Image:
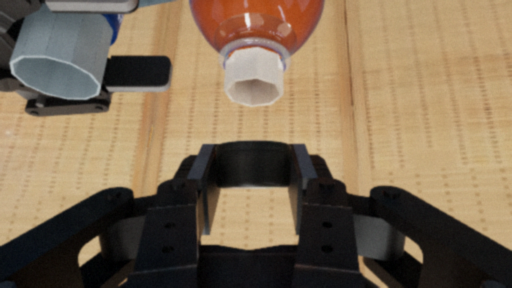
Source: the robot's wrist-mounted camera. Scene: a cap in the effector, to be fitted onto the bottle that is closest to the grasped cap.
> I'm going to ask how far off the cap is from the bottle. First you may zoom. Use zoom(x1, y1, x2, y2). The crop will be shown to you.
zoom(160, 50, 320, 210)
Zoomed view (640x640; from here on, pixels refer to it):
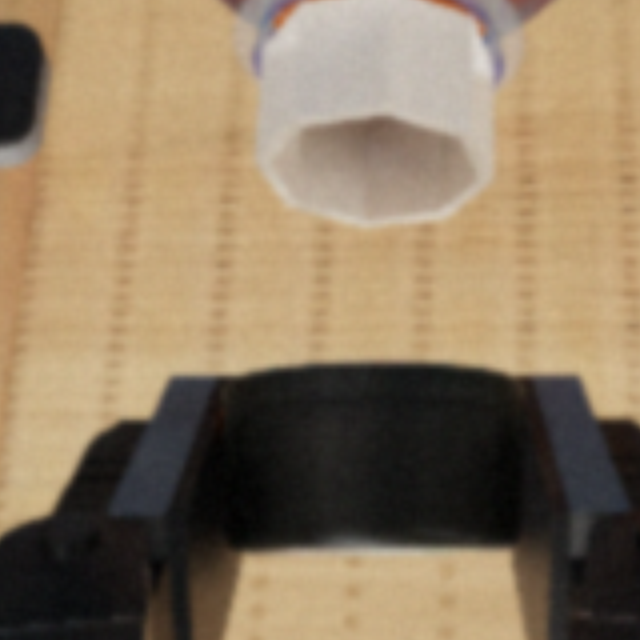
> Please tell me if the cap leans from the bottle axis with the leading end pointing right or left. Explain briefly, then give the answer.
Leading end at (372, 384)
10 mm back along its center line: (373, 481)
If it were straight, that would be at (369, 477)
The difference has a component of 4.2 px right
At about 9.93 px/mm, that's 4.2 / 9.93 = 0.4 mm
Its tail end leans asin(0.4 / 10) = 2° that way, so its leading end points left
=> left
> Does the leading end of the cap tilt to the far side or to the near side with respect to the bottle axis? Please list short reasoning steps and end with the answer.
If it were straight, the cap would be seen about 69° from end-on
It's seen about 82° from end-on
Its tail end leans 82 - 69 = 13° to the far side, so its leading end points to the near side
=> near side
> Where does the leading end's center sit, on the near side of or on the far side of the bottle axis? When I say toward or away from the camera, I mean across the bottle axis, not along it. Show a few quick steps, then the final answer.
Leading end at (372, 384), bottle at (376, 172)
Gap along the axis ≈ 22.6 mm
Pushed straight on, it lands at (378, 191)
Its miss has a component of 18.8 px to the far side
Scale that way ≈ 4.65 px/mm
Offset = 18.8 / 4.65 = 4.0 mm
=> far side
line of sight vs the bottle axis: 60°
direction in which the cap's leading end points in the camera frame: [-0.01, -0.99, 0.15]
